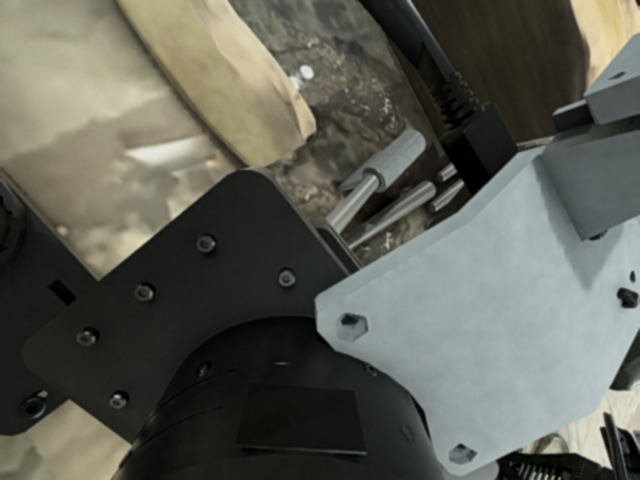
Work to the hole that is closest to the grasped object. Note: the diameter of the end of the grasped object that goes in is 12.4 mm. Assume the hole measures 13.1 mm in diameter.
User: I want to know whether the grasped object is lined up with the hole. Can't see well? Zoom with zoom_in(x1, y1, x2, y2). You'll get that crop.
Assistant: zoom_in(310, 140, 410, 240)
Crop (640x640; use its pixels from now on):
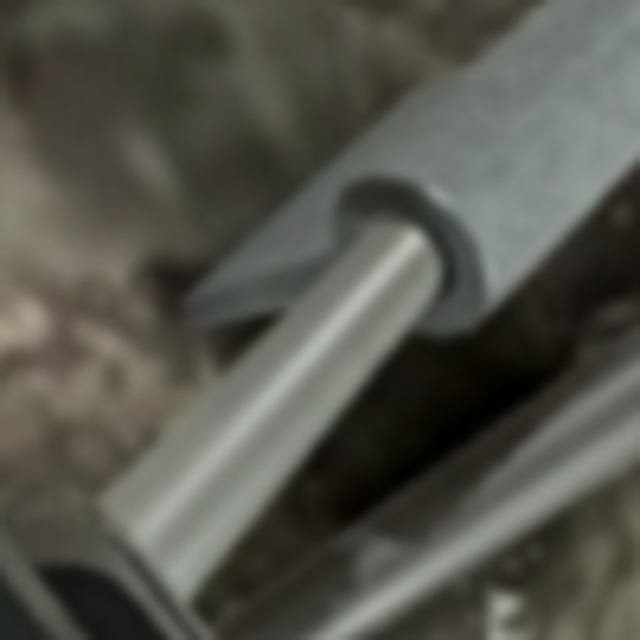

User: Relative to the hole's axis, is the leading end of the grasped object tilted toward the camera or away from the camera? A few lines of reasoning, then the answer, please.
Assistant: Leading end at (405, 257)
50 mm back along its center line: (162, 528)
If it were straight, that would be at (124, 531)
The difference has a component of 26.0 px toward the camera
At about 4.49 px/mm, that's 26.0 / 4.49 = 5.8 mm
Its back end leans asin(5.8 / 50) = 7° that way, so its leading end points away from the camera
Answer: away

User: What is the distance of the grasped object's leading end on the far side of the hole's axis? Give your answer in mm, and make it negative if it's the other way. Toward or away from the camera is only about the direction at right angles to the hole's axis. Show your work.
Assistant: Leading end at (405, 257), hole at (408, 258)
Gap along the axis ≈ 4.7 mm
Pushed straight in, it lands at (429, 234)
Its miss has a component of 31.6 px toward the camera
Scale that way ≈ 5.63 px/mm
Offset = 31.6 / 5.63 = 5.6 mm
Answer: -5.6

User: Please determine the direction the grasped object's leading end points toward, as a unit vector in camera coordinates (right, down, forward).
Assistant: [0.58, -0.65, 0.49]

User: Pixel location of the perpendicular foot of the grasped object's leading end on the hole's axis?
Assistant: (384, 280)
